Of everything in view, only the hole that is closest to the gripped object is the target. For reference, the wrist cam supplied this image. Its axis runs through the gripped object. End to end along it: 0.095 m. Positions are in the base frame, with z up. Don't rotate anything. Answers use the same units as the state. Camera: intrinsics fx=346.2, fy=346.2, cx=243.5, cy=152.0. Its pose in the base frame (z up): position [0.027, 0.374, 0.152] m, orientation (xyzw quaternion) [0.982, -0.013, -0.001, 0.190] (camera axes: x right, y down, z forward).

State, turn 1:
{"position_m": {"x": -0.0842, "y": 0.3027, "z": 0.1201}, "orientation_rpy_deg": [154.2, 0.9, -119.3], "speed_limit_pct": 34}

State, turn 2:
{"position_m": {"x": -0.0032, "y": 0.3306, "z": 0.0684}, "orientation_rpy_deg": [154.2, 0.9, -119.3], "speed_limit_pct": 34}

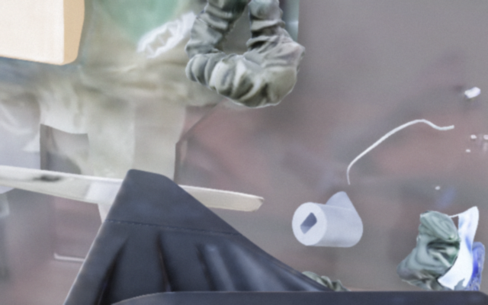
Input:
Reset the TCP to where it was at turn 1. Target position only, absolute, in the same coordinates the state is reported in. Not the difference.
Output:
{"x": -0.0842, "y": 0.3027, "z": 0.1201}

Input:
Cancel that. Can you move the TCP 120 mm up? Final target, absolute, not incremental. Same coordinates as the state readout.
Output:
{"x": -0.0032, "y": 0.3306, "z": 0.1884}
